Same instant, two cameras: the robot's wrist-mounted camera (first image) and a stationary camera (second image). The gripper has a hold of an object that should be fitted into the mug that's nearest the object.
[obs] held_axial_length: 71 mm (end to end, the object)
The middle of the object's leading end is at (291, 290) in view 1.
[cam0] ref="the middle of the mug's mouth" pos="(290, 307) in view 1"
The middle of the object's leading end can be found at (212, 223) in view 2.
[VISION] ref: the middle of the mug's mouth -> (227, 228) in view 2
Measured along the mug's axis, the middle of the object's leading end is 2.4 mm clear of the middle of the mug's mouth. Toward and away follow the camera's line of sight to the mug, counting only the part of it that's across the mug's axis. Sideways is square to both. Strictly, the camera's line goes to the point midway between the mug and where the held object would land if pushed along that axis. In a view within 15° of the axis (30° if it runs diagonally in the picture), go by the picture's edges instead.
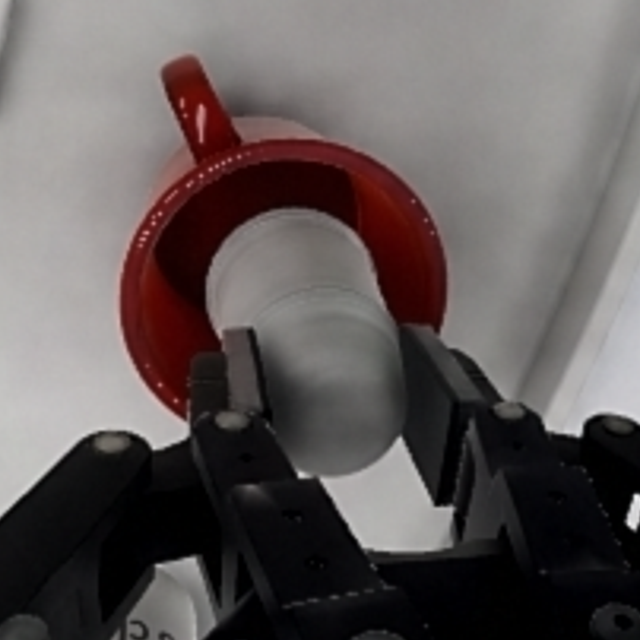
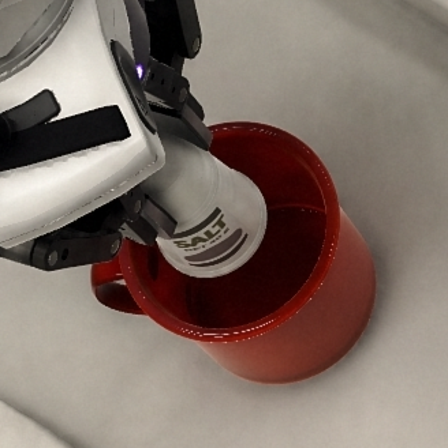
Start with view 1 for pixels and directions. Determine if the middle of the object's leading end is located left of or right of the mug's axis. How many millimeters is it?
right, 2.0 mm
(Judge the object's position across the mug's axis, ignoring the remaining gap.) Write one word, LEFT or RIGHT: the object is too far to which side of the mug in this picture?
RIGHT
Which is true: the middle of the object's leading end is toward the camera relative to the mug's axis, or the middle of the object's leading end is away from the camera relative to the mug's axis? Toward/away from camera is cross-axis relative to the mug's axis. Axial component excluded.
toward
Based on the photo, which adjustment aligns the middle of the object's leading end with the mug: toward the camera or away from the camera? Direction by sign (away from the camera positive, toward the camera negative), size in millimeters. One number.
5.4
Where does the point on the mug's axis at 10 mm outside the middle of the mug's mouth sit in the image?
(295, 321)
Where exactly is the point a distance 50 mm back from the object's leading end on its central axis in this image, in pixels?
(324, 374)
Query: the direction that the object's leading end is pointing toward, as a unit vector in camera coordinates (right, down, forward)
[-0.02, -0.36, 0.93]
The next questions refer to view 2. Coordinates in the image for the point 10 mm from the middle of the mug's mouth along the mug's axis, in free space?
(219, 220)
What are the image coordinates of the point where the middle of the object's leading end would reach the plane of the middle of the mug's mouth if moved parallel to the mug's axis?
(213, 225)
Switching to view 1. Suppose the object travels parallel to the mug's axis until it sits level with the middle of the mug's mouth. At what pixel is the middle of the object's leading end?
(290, 287)
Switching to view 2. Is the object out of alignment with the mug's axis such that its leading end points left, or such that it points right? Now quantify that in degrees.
right, 1 degree
